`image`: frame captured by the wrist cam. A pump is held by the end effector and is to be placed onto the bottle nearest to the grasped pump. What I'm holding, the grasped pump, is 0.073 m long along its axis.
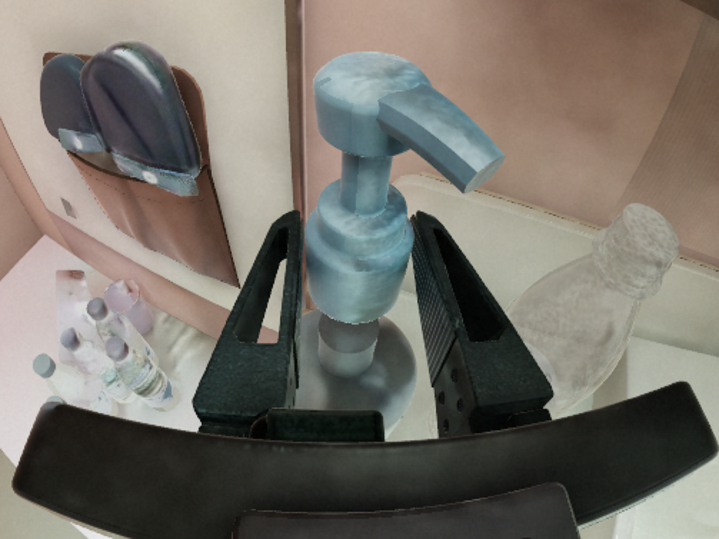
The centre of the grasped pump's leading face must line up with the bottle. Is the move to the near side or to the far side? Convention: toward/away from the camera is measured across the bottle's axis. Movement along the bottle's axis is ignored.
Far side
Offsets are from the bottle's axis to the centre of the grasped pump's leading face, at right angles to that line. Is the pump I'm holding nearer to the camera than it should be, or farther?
It's nearer than it should be.
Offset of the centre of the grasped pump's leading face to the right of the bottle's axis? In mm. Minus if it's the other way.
0.0
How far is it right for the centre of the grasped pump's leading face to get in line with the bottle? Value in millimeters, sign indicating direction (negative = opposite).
0.0
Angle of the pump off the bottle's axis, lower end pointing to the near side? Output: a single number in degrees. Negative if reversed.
0
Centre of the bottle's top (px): (349, 326)
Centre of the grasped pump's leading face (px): (354, 283)
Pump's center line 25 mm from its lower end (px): (359, 231)
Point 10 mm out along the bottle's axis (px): (350, 313)
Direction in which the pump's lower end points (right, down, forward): [-0.02, 0.74, 0.68]
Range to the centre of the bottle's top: 15.3 cm
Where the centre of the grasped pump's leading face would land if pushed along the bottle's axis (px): (348, 330)
